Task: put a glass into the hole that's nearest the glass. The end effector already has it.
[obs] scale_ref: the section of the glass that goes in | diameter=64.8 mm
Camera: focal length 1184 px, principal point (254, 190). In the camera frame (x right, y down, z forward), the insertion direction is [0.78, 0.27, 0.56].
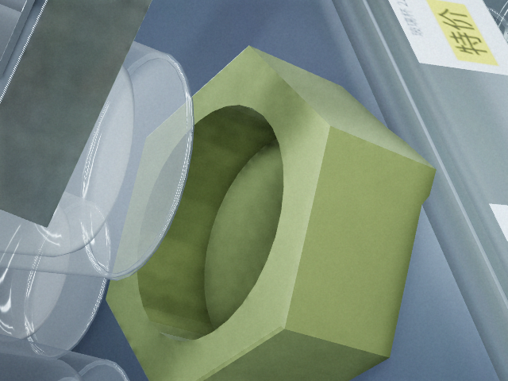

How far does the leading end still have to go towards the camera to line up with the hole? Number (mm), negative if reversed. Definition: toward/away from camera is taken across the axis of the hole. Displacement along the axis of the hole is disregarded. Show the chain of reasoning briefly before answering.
Leading end at (139, 166), hole at (205, 220)
Gap along the axis ≈ 20.5 mm
Pushed straight in, it lands at (200, 188)
Its miss has a component of 14.5 px further from the camera
Scale that way ≈ 1.95 px/mm
Offset = 14.5 / 1.95 = 7.4 mm
=> 7.4

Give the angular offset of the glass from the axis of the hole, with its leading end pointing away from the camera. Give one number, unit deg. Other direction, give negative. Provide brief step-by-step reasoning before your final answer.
If it were straight, the glass would be seen about 61° from end-on
It's seen about 65° from end-on
Its rear end leans 65 - 61 = 4° further from the camera, so its leading end points nearer to the camera
=> -4
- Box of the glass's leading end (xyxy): [87, 56, 198, 280]
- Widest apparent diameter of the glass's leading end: 231 px
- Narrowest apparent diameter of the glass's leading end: 98 px
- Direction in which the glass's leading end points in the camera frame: [0.83, 0.21, 0.51]
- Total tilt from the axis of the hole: 6°
